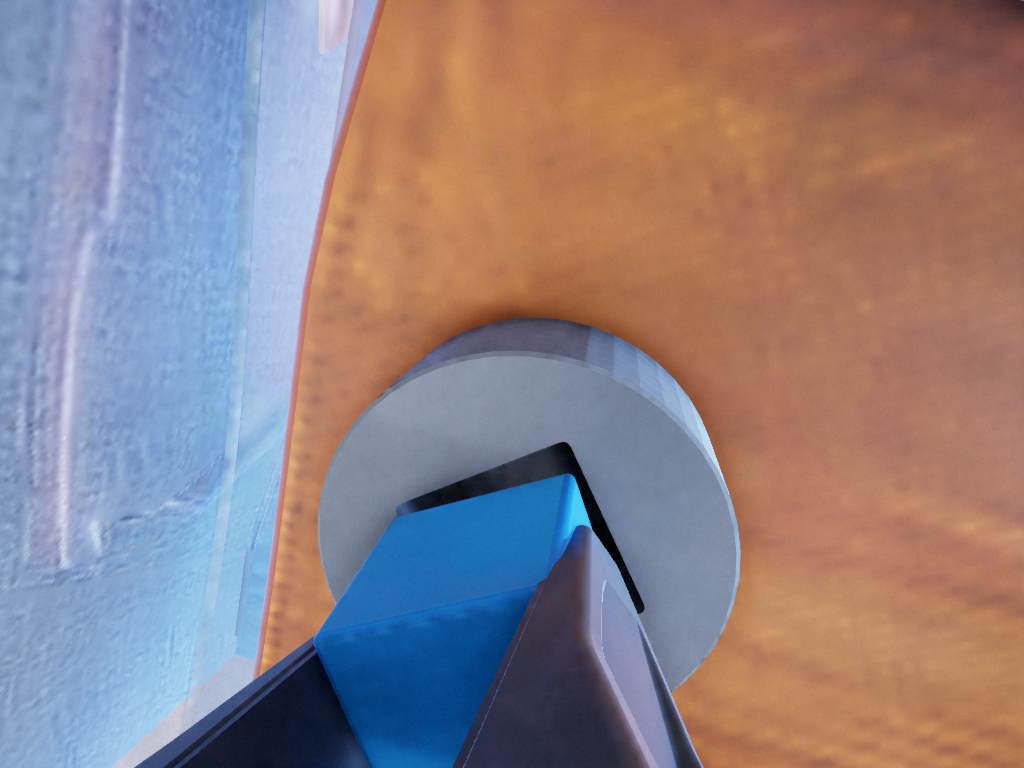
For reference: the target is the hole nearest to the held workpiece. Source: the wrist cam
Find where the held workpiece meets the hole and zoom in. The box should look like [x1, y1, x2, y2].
[270, 250, 740, 720]
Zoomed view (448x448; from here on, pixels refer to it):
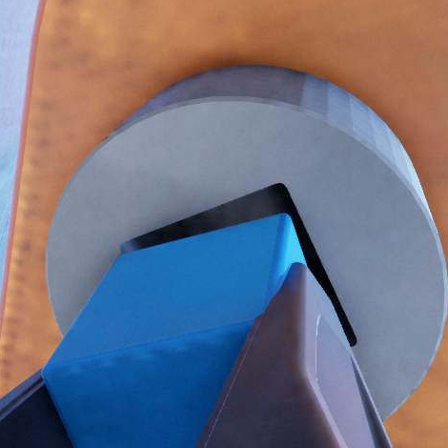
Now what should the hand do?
Twist the held workpiece 6 degrees anticlockwise, as seen from its tail end. Move the held workpiece 2.3 mm nearer to the camera. Then guide it straight in.
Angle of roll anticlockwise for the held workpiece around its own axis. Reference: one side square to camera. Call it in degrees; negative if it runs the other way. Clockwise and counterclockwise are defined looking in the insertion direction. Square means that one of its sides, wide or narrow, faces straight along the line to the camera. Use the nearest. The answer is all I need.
+32
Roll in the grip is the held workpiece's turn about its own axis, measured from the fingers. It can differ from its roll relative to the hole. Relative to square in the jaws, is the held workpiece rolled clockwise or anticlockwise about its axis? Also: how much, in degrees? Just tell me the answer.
clockwise, 5 degrees
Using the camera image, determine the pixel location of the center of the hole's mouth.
(237, 294)
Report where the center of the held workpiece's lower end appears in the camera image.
(230, 315)
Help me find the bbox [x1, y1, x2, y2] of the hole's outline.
[116, 180, 360, 395]
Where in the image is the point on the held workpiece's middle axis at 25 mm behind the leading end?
(200, 427)
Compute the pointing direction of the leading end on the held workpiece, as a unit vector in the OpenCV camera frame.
[0.15, -0.28, 0.95]
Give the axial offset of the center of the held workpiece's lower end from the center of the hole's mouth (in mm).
2.6 mm
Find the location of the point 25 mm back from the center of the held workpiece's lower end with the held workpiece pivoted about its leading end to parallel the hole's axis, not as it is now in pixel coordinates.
(200, 427)
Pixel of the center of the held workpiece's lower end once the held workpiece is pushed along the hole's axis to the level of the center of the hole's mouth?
(232, 306)
